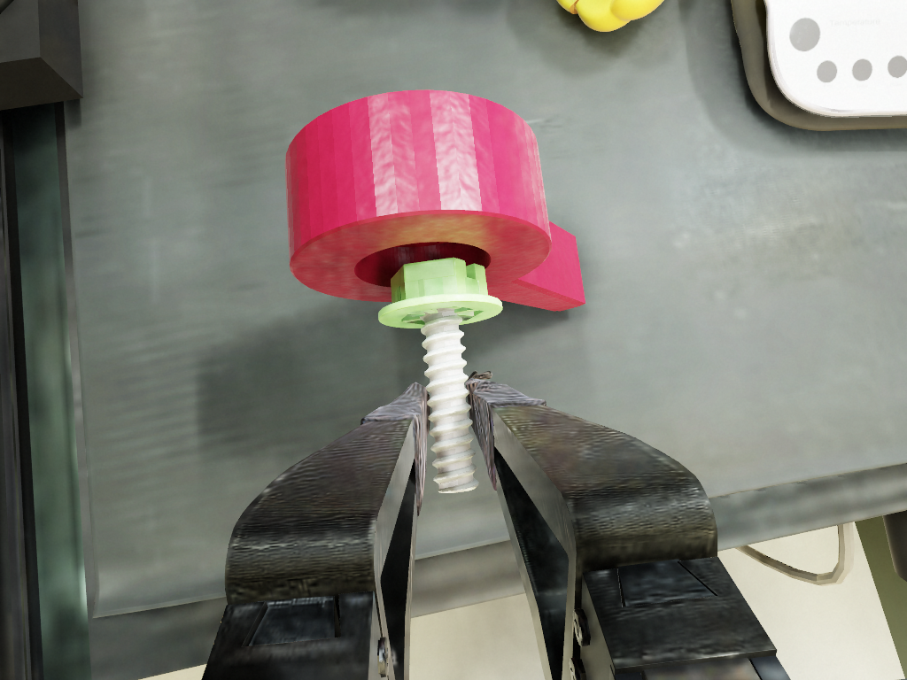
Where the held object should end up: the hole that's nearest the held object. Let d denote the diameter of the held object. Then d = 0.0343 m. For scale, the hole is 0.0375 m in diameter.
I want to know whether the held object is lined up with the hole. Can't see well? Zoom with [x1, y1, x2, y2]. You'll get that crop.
[230, 220, 580, 570]
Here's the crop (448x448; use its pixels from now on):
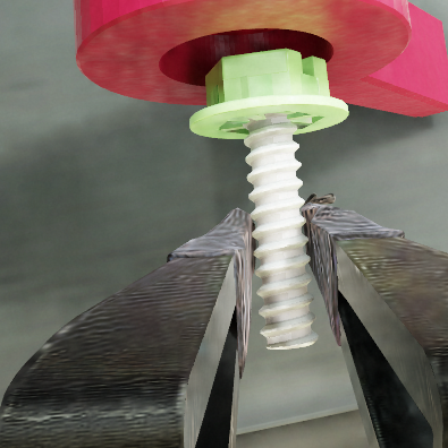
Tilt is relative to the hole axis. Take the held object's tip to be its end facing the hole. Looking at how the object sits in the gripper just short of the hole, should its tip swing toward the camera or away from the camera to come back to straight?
Its tip should swing 1.8° away from the camera.
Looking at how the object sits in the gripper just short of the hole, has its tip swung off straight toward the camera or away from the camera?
Its tip has swung 1.8° toward the camera.
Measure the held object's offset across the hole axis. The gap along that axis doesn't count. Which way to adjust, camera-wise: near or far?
Near.
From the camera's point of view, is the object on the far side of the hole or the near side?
The far side
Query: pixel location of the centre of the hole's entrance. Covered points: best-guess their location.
(247, 61)
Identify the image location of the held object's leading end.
(264, 67)
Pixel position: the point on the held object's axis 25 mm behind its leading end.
(274, 179)
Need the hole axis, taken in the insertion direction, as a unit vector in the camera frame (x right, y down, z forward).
[-0.10, -0.98, 0.18]
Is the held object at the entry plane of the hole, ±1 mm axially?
Yes
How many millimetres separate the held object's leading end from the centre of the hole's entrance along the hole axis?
0.6 mm
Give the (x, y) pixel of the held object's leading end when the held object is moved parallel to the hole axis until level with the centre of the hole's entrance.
(264, 64)
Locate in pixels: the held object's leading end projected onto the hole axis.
(247, 64)
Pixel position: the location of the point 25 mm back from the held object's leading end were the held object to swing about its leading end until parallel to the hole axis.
(275, 178)
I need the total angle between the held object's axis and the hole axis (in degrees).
1.8
